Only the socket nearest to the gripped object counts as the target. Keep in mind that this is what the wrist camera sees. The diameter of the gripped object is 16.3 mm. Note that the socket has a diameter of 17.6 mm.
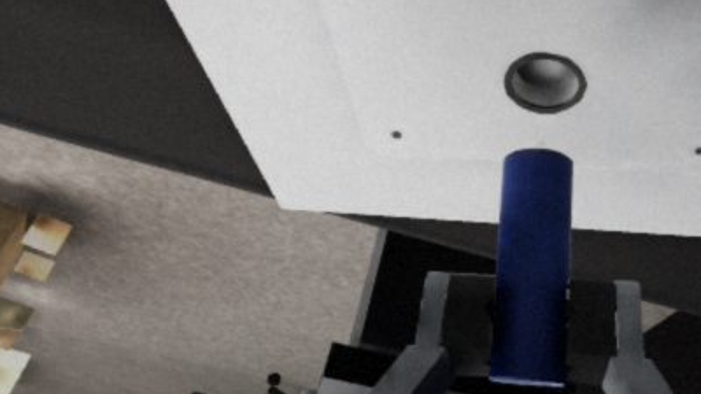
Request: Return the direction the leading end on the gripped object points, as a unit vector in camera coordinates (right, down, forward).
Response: [0.07, -0.94, 0.32]
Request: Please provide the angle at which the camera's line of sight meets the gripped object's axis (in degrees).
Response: 67
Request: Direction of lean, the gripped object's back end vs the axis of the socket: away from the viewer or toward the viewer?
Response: away
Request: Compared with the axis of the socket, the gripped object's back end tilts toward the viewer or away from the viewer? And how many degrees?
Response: 17° away
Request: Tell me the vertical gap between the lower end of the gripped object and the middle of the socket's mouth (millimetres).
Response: 30.7
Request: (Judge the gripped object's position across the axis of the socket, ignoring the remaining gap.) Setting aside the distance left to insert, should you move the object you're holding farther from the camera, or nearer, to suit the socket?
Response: Farther
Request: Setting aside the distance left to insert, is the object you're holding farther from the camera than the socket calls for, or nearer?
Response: Nearer
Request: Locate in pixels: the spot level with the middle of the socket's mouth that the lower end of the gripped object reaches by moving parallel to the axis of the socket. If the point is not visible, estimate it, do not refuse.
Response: (546,71)
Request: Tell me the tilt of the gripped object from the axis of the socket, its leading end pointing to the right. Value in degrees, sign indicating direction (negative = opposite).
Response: -2
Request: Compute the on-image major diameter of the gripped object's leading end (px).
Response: 70
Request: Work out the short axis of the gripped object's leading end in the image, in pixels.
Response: 27
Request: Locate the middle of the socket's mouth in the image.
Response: (545,85)
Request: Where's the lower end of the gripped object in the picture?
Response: (538,161)
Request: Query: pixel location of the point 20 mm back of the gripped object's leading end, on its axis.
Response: (534,244)
